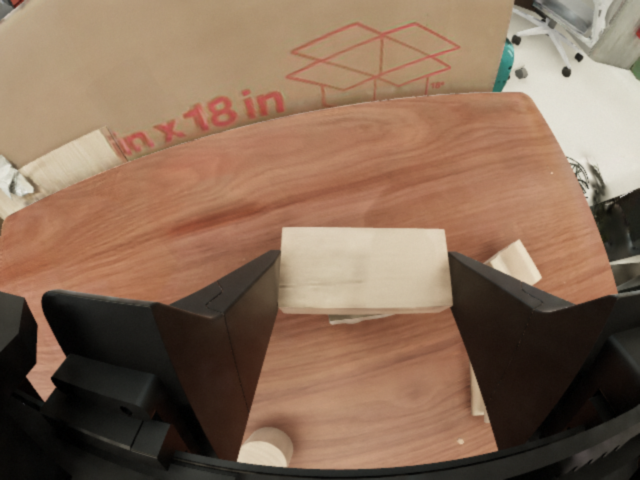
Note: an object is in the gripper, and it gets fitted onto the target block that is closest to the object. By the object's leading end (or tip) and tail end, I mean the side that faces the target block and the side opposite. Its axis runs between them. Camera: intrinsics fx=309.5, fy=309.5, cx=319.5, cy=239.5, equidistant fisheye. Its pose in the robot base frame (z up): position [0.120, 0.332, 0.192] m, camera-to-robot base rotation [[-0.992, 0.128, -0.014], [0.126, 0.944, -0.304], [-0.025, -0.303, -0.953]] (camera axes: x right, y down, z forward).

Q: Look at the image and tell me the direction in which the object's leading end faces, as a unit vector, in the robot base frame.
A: [0.01, 0.08, -1.00]

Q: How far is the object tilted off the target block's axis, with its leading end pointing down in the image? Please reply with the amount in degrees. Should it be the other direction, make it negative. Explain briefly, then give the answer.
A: Leading end at (363, 277)
10 mm back along its center line: (366, 269)
If it were straight, that would be at (366, 272)
The difference has a component of 2.1 px up in the image
At about 2.76 px/mm, that's 2.1 / 2.76 = 0.8 mm
Its tail end leans asin(0.8 / 10) = 5° that way, so its leading end points down in the image
Answer: 5

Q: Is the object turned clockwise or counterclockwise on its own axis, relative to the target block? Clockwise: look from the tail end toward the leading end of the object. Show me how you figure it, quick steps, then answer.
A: Across its leading end, its midline runs from (285, 276) to (437, 276)
Matched to the target block, that would run from (285, 287) to (435, 266)
So it's rolled about 8° clockwise
Answer: Clockwise

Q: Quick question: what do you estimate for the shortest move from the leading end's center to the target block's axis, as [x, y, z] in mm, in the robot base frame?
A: [0.1, 0.7, 0.0]

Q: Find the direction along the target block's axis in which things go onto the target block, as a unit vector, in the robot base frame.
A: [0.00, 0.00, -1.00]

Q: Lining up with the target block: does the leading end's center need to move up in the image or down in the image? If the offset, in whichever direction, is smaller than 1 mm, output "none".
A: none

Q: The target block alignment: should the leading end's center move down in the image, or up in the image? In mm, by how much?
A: Down, 0.7 mm

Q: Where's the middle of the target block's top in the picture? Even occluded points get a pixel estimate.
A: (362, 279)

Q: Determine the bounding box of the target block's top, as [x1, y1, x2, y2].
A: [319, 238, 406, 323]

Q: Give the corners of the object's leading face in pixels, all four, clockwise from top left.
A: (287, 241), (433, 242), (440, 312), (283, 313)

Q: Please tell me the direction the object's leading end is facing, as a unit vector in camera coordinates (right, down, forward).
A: [0.03, 0.37, 0.93]

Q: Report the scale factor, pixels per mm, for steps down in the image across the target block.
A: 2.5

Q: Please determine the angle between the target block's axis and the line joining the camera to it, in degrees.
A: 12 deg

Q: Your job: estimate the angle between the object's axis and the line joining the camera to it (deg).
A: 16 deg

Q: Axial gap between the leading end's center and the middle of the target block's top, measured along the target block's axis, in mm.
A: Unclear from nearly end-on: probably 0 to 11 mm. A side view would help.

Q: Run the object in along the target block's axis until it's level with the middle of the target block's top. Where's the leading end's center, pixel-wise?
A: (362, 277)
